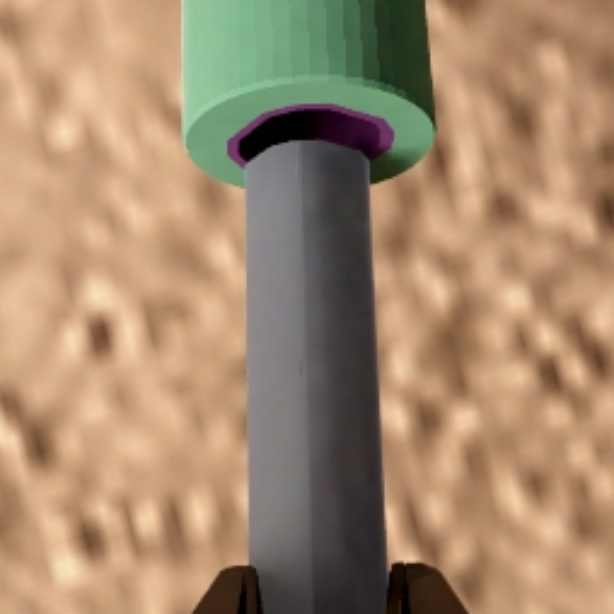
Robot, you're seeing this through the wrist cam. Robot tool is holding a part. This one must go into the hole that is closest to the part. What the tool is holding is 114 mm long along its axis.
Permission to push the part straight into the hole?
No. Move the part 4 mm nearer to the camera. Then guide it straight in.
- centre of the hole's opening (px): [310, 144]
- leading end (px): [306, 167]
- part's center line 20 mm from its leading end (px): [311, 361]
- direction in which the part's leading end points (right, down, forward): [-0.03, -0.95, 0.32]

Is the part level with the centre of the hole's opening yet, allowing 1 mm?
yes
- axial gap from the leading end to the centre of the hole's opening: 1 mm
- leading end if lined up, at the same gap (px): [310, 149]
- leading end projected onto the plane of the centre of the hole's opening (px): [306, 162]
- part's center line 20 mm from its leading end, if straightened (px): [314, 360]
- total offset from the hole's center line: 4 mm
